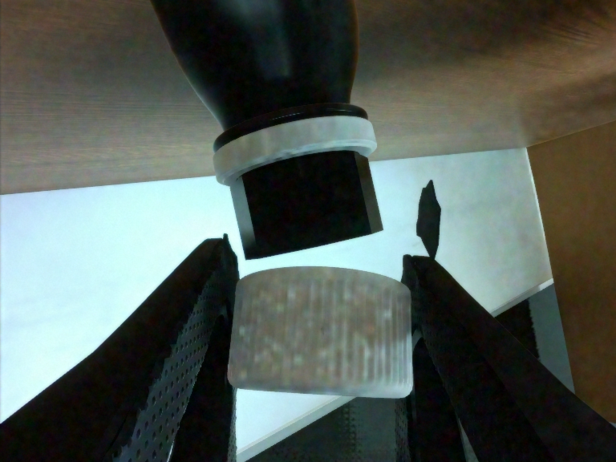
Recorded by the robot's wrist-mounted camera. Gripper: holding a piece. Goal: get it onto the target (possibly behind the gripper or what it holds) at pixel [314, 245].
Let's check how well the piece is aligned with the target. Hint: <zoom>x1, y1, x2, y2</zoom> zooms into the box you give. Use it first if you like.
<zoom>170, 152, 480, 462</zoom>
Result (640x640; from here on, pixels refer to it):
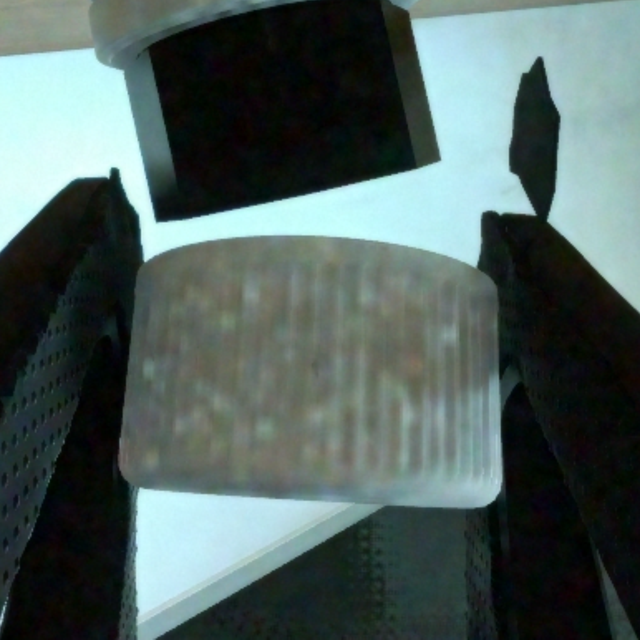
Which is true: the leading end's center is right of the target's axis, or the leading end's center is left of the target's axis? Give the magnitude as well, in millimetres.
left, 0.4 mm
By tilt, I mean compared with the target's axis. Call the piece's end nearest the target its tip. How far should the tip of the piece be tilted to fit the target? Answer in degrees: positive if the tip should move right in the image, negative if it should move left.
-14.3°
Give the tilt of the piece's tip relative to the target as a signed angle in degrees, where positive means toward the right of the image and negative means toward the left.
+14.3°
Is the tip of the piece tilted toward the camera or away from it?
away
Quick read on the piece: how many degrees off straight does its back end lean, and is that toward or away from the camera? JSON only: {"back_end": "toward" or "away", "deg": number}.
{"back_end": "toward", "deg": 23.6}
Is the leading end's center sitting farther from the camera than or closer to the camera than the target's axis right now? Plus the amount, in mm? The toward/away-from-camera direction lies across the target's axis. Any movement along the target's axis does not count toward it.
Unclear from this view: somewhere between 3.0 mm closer and 19.0 mm farther. I'd look again from closer, or from another side.
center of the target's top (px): (298, 192)
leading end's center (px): (315, 290)
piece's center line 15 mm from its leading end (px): (307, 475)
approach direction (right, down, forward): [-0.21, -0.98, 0.01]
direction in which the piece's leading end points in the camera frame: [0.05, -0.92, 0.40]
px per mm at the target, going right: 11.5
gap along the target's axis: 8.6 mm
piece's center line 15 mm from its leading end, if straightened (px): (352, 460)
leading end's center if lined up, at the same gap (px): (319, 289)
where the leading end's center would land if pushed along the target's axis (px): (293, 192)
